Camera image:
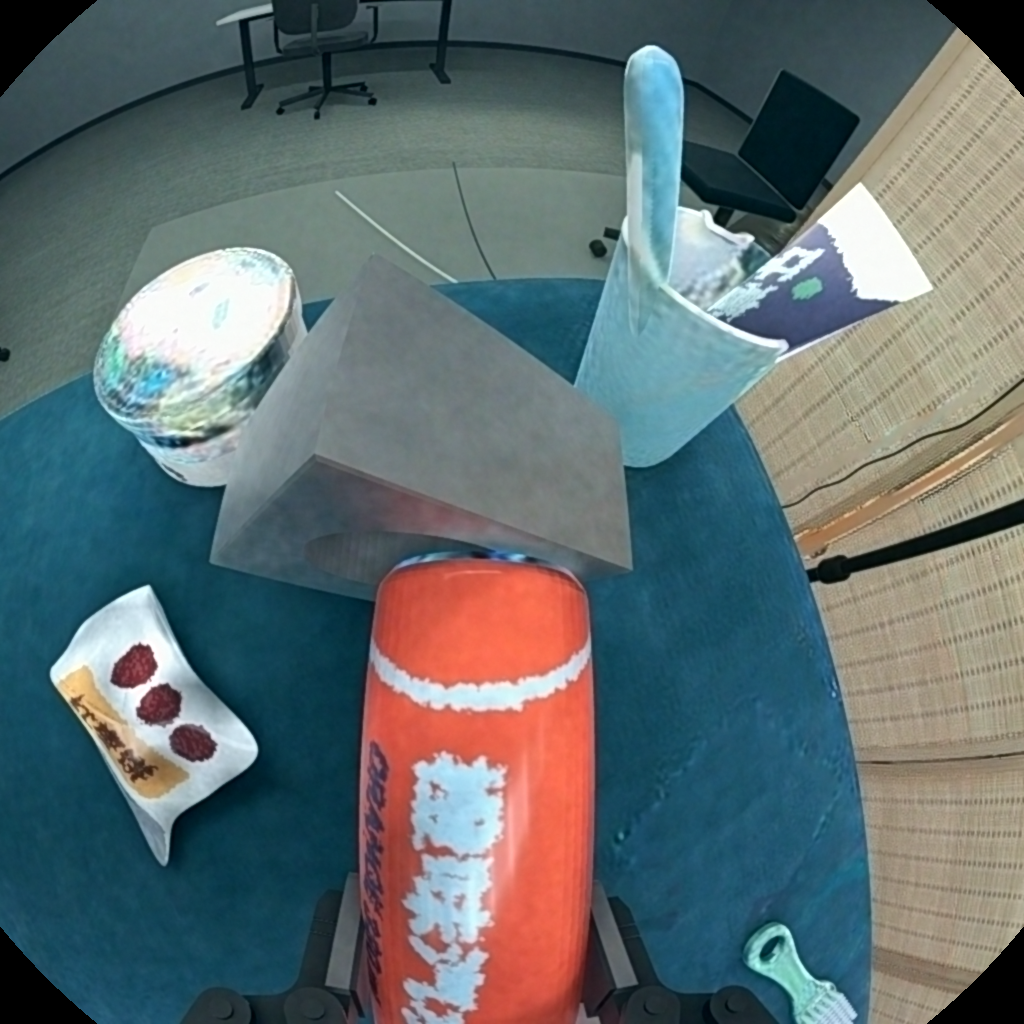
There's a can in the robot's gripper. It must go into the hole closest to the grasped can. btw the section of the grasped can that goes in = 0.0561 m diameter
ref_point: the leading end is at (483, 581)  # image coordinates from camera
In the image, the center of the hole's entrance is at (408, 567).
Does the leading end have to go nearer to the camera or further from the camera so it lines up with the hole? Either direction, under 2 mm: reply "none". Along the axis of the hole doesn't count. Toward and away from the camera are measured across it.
none
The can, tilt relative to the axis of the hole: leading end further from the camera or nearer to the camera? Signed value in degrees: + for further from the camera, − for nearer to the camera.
2
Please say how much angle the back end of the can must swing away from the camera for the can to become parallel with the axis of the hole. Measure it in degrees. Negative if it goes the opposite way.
2
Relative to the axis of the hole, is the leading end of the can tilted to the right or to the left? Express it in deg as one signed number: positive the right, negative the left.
1
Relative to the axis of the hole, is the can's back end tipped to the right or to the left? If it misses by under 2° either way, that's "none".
none
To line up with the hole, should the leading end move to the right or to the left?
left
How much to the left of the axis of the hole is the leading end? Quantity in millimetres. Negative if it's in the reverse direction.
-19.9
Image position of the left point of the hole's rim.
(306, 559)
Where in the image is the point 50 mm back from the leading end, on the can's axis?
(477, 772)
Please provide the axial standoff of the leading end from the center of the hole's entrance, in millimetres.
2.4 mm
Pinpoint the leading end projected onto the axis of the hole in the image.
(408, 576)
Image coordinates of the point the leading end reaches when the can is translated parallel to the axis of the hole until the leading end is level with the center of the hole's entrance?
(483, 572)
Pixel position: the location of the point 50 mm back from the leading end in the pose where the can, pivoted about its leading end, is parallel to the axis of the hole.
(479, 771)
